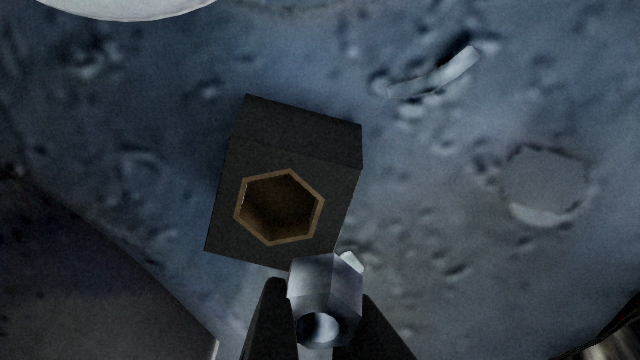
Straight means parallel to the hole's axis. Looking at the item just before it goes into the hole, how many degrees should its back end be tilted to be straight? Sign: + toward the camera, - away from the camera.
+6.5°

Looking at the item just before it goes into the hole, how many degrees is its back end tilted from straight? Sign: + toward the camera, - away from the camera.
-6.5°

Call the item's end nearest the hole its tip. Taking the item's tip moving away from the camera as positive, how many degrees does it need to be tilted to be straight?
6.5°

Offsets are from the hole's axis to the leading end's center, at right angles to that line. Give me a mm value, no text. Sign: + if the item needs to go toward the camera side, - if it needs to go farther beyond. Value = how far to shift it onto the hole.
6.9

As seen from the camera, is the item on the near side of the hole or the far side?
far

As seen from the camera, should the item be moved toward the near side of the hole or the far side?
near

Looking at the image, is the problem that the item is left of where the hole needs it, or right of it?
It's right of it.

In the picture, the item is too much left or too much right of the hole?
Too much right

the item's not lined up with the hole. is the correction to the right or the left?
to the left
